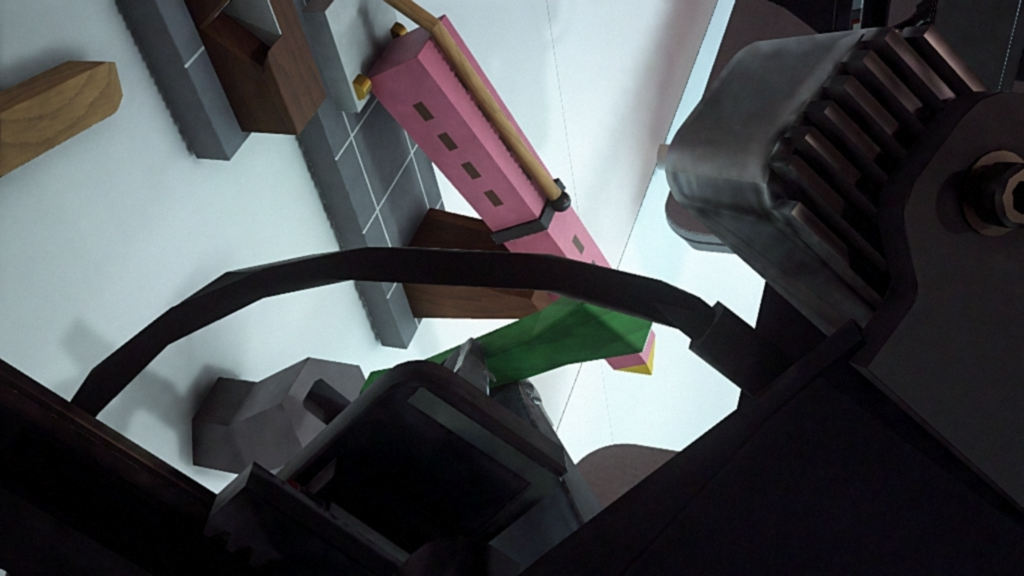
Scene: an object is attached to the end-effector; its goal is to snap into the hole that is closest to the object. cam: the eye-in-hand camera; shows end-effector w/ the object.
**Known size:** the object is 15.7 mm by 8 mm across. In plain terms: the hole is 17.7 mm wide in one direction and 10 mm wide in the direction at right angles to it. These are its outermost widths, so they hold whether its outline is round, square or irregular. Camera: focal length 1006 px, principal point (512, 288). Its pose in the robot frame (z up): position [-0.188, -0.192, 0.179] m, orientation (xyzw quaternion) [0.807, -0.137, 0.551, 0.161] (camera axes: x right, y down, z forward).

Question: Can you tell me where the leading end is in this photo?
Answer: (388, 400)
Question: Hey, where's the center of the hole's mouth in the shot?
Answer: (334, 409)
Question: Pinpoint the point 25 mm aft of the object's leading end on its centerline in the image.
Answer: (442, 379)
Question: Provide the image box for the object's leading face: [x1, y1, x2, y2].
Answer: [356, 369, 420, 431]
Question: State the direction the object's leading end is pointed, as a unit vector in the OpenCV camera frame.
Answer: [-0.58, 0.27, 0.77]
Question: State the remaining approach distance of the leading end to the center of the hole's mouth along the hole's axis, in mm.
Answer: 31.9 mm
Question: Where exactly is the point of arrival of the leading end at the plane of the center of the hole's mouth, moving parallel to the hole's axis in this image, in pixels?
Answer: (322, 425)
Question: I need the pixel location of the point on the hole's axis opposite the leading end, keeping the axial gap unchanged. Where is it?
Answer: (400, 383)
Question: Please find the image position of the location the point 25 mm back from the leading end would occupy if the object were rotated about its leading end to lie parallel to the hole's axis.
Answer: (450, 376)
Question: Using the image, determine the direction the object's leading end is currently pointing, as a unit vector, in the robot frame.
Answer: [0.34, -0.54, -0.77]
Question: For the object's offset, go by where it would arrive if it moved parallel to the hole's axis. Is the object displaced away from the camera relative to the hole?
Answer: No
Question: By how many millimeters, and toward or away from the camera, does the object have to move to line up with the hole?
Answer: 5.1 mm away from the camera.
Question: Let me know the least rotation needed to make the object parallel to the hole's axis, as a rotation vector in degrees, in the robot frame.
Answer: [1, 4, -2]
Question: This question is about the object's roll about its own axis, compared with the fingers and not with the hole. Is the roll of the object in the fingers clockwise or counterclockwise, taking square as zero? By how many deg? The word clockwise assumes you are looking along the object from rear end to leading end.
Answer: 1° counterclockwise
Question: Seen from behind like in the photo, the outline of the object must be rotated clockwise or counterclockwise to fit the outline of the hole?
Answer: clockwise
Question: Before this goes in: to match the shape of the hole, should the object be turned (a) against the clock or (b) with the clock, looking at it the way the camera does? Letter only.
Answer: b
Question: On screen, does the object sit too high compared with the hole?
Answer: No
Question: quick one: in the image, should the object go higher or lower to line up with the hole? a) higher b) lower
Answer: a
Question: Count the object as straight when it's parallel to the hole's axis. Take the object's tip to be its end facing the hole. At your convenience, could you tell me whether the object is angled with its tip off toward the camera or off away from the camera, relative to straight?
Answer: Away
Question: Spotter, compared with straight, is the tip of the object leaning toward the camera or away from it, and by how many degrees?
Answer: Away from the camera, 5°
